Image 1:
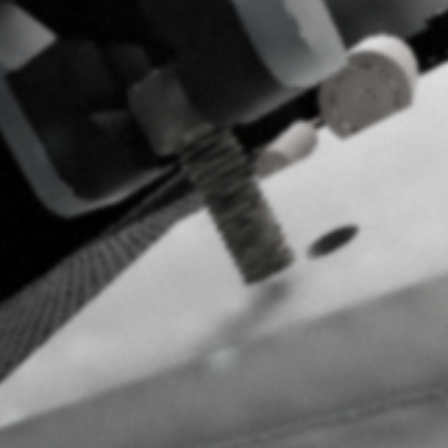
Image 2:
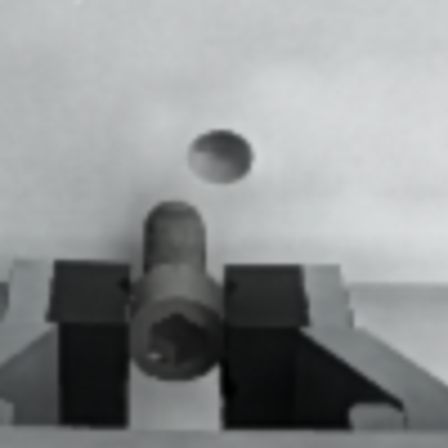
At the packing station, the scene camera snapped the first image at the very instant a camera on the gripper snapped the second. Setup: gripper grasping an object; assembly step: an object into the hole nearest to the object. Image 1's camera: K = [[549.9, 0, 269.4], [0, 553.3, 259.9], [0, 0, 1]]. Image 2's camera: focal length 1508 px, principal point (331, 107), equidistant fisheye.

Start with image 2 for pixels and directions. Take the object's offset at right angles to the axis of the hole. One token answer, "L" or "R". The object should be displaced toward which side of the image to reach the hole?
R
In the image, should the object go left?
No
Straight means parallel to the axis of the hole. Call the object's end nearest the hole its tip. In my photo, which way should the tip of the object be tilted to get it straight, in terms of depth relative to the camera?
Toward the camera
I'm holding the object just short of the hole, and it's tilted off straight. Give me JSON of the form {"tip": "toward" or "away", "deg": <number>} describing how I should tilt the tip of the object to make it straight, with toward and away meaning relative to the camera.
{"tip": "toward", "deg": 9}
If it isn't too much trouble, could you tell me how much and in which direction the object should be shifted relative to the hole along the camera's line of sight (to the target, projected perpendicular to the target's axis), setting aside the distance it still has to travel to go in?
9.2 mm toward the camera
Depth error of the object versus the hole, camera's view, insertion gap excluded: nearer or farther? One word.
farther
